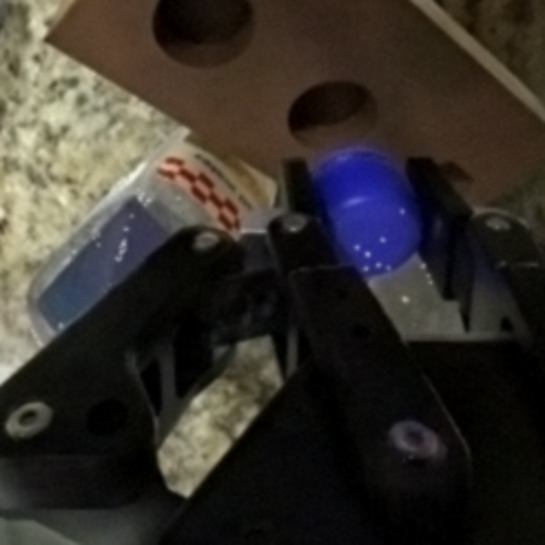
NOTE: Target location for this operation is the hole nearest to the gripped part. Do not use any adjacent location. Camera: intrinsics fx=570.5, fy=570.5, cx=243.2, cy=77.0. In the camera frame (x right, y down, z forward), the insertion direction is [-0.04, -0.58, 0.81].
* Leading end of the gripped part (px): x=353, y=186
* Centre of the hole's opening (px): x=333, y=117
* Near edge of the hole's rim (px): x=323, y=82
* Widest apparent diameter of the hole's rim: 92 px
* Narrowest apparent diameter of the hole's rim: 69 px
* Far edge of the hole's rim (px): x=341, y=149
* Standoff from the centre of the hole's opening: 39 mm
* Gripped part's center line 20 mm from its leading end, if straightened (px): x=368, y=241
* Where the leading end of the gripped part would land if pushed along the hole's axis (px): x=331, y=104
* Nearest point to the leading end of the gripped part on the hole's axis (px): x=354, y=199
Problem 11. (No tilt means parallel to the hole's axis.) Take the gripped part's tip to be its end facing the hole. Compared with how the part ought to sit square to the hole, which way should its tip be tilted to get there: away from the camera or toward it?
Toward it
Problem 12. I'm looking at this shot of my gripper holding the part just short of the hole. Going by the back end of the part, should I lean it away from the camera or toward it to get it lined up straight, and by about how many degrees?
Away from the camera, 8°
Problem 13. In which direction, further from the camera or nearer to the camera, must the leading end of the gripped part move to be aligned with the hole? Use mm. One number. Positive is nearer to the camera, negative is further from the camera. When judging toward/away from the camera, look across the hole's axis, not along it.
-6
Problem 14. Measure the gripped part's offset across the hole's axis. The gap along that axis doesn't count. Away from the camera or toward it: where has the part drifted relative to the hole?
Toward it
